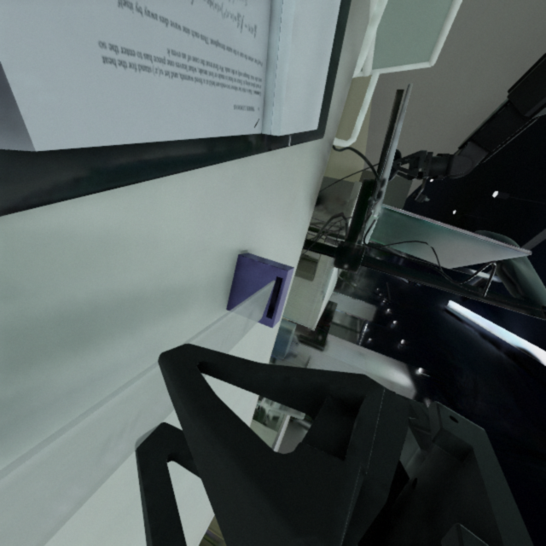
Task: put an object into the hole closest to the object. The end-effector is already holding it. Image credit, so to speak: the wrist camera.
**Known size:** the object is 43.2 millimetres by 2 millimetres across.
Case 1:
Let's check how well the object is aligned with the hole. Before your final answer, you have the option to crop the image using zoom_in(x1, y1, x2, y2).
zoom_in(180, 220, 320, 360)
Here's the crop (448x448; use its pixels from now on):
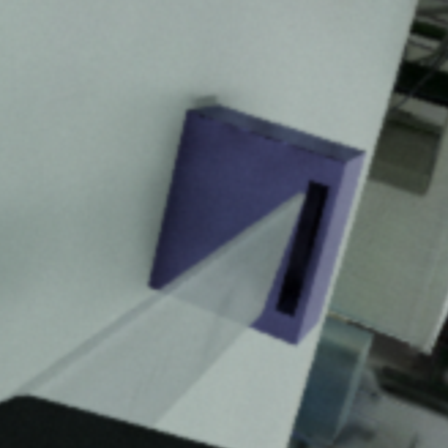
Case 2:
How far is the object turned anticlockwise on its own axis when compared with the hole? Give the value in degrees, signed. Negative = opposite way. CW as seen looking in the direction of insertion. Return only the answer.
-6
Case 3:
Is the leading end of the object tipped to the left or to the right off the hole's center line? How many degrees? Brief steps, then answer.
Leading end at [280, 254]
50 mm back along its center line: [221, 306]
If it were straight, that would be at [213, 302]
The difference has a component of 8.2 px to the right
At about 3.55 px/mm, that's 8.2 / 3.55 = 2.3 mm
Its rear end leans asin(2.3 / 50) = 3° that way, so its leading end points to the left
Final answer: Left, 3 degrees
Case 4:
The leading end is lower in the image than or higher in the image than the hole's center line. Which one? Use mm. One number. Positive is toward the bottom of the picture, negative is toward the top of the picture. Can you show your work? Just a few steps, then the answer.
Leading end at [280, 254], hole at [301, 250]
Gap along the axis ≈ 17.0 mm
Pushed straight in, it lands at [297, 241]
Its miss has a component of 7.9 px toward the top of the picture
Scale that way ≈ 2.87 px/mm
Offset = 7.9 / 2.87 = 2.8 mm
Final answer: -2.8
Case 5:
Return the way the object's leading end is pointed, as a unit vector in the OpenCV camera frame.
[0.28, -0.17, 0.95]
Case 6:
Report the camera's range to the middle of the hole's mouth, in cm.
26.7 cm
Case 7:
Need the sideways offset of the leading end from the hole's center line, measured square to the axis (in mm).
3.1 mm
